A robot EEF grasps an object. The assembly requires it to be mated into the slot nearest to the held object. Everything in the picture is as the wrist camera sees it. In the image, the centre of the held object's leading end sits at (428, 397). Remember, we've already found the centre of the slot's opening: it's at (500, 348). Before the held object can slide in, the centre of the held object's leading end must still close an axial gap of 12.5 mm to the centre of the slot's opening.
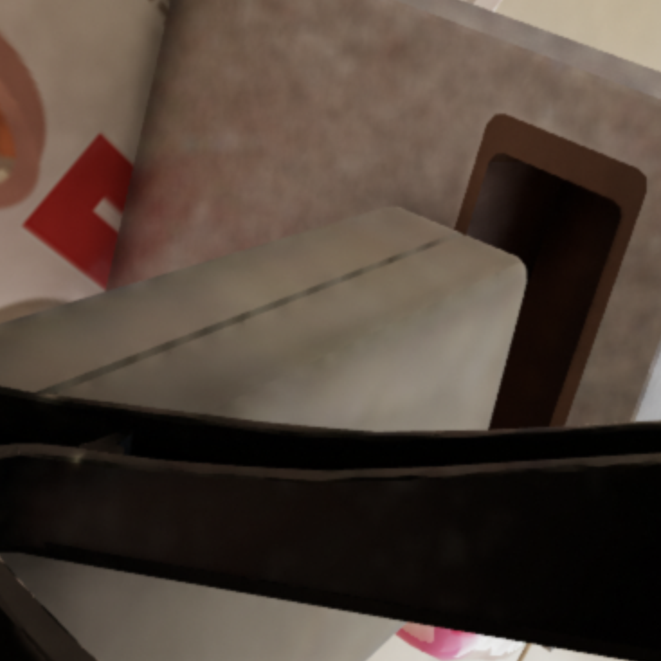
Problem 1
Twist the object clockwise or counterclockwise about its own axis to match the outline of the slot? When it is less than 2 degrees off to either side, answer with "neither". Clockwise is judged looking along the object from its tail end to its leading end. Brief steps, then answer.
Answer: Across its leading end, its midline runs from (366, 367) to (492, 428)
Matched to the slot, that would run from (367, 366) to (492, 429)
So it's rolled about 1° counterclockwise
So: neither
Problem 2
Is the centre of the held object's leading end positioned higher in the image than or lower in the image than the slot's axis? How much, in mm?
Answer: Lower, 3.3 mm
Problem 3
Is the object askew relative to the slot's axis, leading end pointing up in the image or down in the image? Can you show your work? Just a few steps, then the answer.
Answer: Leading end at (428, 397)
50 mm back along its center line: (164, 565)
If it were straight, that would be at (141, 496)
The difference has a component of 72.7 px down in the image
At about 10.23 px/mm, that's 72.7 / 10.23 = 7.1 mm
Its tail end leans asin(7.1 / 50) = 8° that way, so its leading end points up in the image
So: Up
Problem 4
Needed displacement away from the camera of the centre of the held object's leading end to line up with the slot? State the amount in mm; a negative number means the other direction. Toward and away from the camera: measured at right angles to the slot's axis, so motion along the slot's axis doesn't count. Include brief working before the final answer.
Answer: Leading end at (428, 397), slot at (500, 348)
Gap along the axis ≈ 12.5 mm
Pushed straight in, it lands at (475, 380)
Its miss has a component of 33.3 px away from the camera
Scale that way ≈ 5.68 px/mm
Offset = 33.3 / 5.68 = 5.9 mm
So: -5.9
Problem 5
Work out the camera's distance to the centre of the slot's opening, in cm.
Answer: 16.1 cm
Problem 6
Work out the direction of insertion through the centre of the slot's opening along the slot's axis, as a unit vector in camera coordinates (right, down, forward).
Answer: [0.49, -0.06, 0.87]
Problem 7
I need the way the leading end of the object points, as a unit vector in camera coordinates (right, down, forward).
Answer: [0.44, -0.20, 0.88]
